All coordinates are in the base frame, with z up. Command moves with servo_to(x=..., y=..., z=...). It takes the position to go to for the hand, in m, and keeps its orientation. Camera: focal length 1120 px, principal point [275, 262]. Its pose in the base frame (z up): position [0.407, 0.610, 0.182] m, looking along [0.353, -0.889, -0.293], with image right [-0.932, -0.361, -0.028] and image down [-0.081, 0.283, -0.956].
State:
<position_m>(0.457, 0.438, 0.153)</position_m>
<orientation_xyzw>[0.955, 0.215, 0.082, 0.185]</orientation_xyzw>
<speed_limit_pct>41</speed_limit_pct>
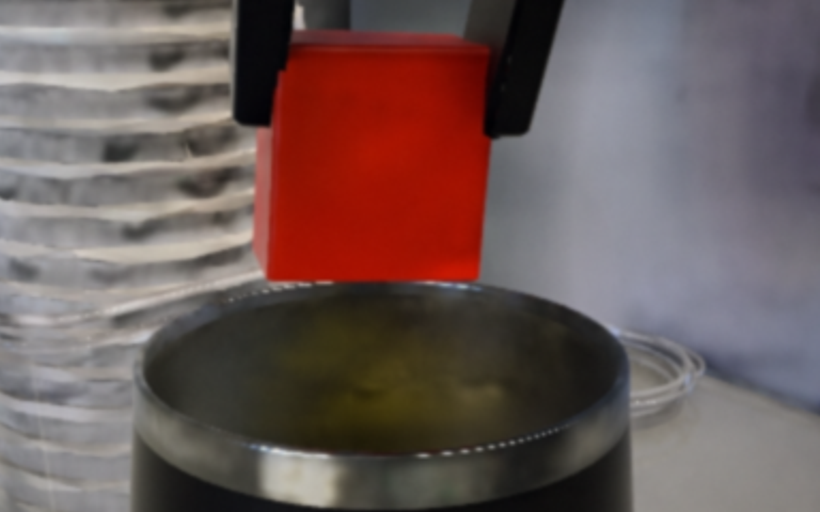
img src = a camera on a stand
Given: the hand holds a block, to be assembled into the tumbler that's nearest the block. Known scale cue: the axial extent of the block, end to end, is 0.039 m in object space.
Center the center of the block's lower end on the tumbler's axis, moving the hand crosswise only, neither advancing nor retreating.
servo_to(x=0.452, y=0.445, z=0.153)
